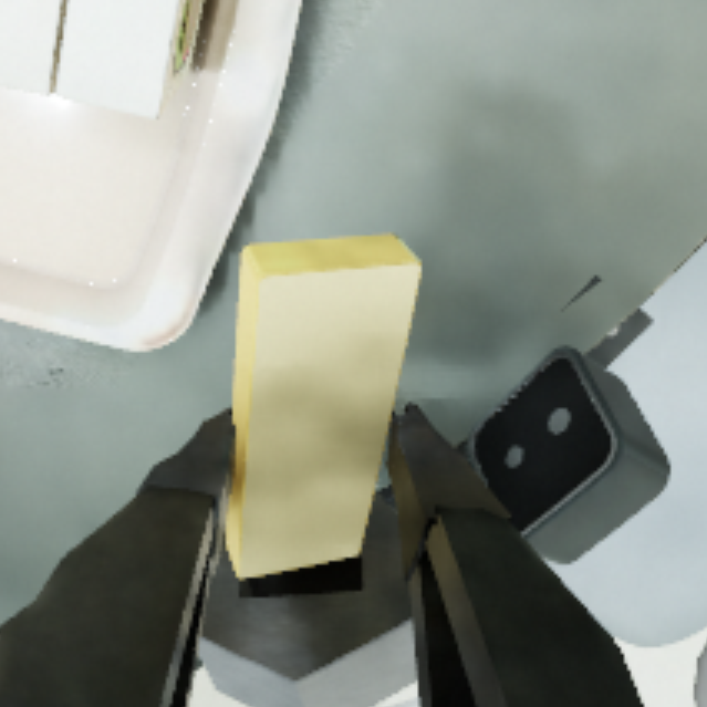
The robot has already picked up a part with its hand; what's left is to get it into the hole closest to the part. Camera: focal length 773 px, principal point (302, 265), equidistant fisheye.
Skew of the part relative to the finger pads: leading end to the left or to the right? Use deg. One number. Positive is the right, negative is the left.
0
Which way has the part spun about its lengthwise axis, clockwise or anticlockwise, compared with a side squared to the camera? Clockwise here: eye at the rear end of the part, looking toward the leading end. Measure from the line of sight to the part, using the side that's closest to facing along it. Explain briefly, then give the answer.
Across its leading end, its midline runs from (231, 563) to (351, 539)
Square to the camera, that would run from (229, 542) to (356, 559)
So it's rolled about 24° anticlockwise
Answer: Anticlockwise
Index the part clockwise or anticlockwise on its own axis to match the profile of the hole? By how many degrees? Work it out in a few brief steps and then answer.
Across its leading end, its midline runs from (231, 563) to (351, 539)
Matched to the hole, that would run from (229, 545) to (356, 556)
So it's rolled about 20° anticlockwise
Answer: Clockwise, 20°
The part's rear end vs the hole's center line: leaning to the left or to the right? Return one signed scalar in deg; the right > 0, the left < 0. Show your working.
Leading end at (292, 551)
50 mm back along its center line: (316, 382)
If it were straight, that would be at (249, 378)
The difference has a component of 64.0 px to the right
At about 5.4 px/mm, that's 64.0 / 5.4 = 11.9 mm
Its rear end leans asin(11.9 / 50) = 14° that way, so its leading end points to the left
Answer: 14
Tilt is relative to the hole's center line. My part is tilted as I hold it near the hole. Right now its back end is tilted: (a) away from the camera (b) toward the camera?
b
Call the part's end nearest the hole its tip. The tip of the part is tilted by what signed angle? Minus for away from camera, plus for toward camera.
-5°
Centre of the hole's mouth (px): (300, 577)
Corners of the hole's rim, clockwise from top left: (242, 564), (362, 555), (363, 590), (238, 598)
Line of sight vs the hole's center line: 39°
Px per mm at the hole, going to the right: 4.2
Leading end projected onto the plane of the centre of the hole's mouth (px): (301, 585)
